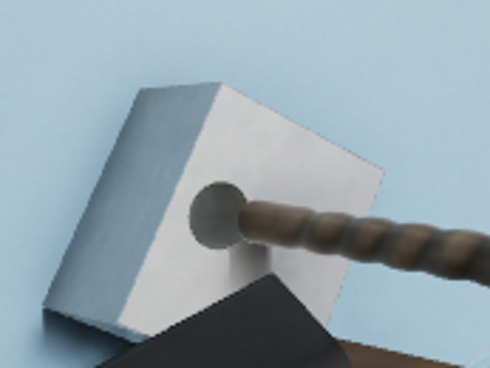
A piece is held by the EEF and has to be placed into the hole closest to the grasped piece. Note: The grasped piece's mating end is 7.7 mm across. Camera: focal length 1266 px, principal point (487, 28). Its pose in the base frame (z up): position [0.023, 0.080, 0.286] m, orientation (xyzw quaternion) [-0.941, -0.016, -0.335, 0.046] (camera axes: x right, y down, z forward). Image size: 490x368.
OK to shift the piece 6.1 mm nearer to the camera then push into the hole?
No. Tilt the piece's rear end 2.4° toward the top of the picture and 2.7° nearer to the camera, pivoting on its leading end. Then make that move, and push it straight in.
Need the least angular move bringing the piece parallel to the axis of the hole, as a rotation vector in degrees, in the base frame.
[-3, -2, 0]
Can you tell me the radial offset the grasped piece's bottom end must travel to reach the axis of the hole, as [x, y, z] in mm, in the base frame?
[-6.0, 1.0, 0.0]
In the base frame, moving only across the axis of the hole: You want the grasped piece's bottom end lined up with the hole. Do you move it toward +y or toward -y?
+y
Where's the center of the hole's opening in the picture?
(219, 215)
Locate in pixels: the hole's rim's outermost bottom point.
(215, 250)
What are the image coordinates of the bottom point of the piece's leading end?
(250, 242)
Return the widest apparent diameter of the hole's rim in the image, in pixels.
69
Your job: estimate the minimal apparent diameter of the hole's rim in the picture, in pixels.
61
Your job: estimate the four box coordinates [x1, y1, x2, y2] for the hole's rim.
[188, 181, 250, 250]
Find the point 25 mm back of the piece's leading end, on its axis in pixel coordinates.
(332, 233)
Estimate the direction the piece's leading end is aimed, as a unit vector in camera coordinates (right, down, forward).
[-0.66, 0.03, 0.75]
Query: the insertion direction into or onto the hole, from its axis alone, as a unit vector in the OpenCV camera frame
[-0.63, 0.08, 0.77]
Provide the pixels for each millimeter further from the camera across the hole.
5.0
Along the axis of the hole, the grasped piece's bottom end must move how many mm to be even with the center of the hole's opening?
1.5 mm
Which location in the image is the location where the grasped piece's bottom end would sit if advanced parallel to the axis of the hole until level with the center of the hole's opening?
(249, 220)
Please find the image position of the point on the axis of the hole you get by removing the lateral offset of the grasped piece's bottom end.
(223, 216)
